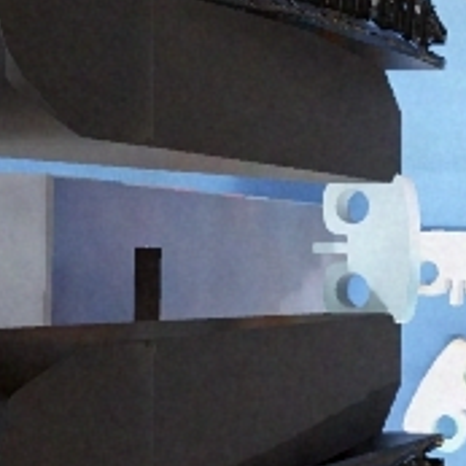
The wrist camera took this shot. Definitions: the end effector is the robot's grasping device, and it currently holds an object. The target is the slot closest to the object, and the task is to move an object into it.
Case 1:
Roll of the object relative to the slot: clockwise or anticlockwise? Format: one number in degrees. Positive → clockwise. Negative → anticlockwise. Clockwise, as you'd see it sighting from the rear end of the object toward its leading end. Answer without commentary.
-1

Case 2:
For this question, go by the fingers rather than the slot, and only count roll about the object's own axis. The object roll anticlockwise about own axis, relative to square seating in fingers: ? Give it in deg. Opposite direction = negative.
0

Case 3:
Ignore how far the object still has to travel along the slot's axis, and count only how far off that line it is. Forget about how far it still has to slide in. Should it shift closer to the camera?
No

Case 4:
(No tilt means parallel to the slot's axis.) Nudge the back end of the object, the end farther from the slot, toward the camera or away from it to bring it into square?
Away from it

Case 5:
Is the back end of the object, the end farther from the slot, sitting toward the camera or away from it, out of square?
Toward the camera

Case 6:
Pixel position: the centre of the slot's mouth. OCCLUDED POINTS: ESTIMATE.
(146, 331)

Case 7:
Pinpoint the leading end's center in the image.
(319, 247)

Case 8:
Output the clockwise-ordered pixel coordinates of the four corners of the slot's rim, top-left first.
(134, 246), (161, 247), (158, 412), (131, 417)

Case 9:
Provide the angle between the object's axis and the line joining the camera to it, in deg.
63 deg

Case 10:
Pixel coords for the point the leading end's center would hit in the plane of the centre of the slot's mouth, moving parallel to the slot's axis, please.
(117, 243)

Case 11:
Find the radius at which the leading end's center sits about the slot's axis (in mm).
13.3 mm
